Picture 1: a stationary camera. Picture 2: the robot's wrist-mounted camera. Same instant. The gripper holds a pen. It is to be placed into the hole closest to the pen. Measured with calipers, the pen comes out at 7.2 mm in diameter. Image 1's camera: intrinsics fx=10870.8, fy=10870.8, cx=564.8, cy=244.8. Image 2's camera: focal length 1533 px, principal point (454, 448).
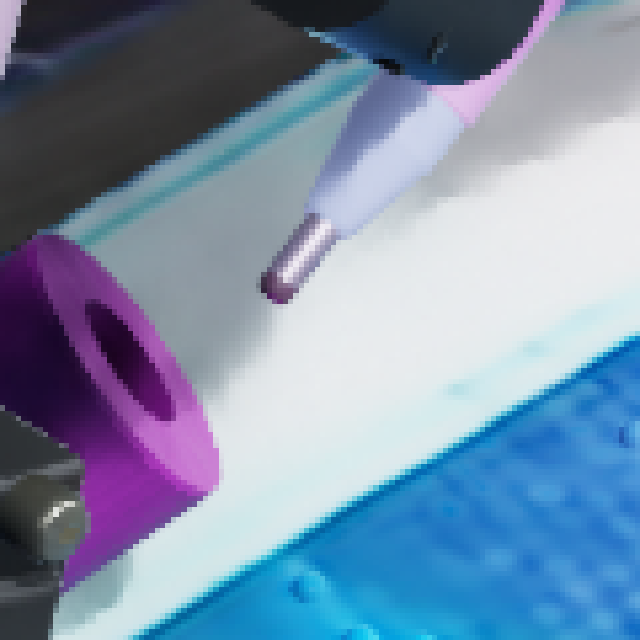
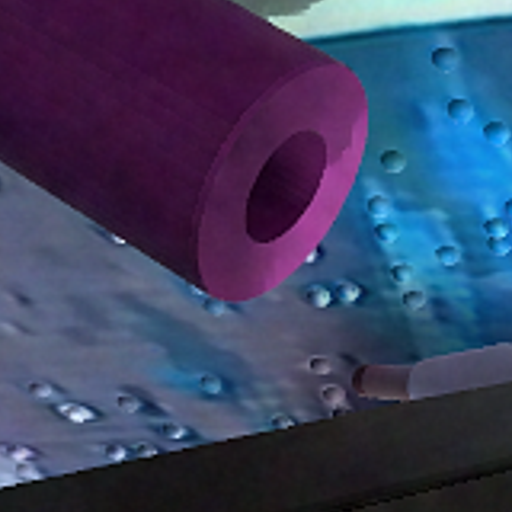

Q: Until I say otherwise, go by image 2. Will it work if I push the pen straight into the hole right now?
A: No. Swing the pen's back end 22° down in the image and 21° away from the camera, pivoting on its leading end. Shift the pen 9.4 mm up in the image and 1.9 mm toward the camera. Then guide it straight in.
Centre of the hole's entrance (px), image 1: (130, 361)
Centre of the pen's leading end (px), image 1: (270, 296)
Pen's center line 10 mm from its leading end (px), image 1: (364, 173)
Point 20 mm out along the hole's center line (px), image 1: (378, 193)
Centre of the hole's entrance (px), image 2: (286, 187)
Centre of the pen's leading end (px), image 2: (360, 379)
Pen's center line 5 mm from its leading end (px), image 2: (412, 383)
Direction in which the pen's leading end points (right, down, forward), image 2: [-0.80, -0.08, 0.59]
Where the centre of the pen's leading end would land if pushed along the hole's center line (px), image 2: (232, 298)
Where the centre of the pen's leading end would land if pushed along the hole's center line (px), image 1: (112, 403)
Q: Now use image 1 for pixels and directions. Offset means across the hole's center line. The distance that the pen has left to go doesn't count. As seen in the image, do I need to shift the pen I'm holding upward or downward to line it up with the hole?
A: upward
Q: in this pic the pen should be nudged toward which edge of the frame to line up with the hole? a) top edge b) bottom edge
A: a
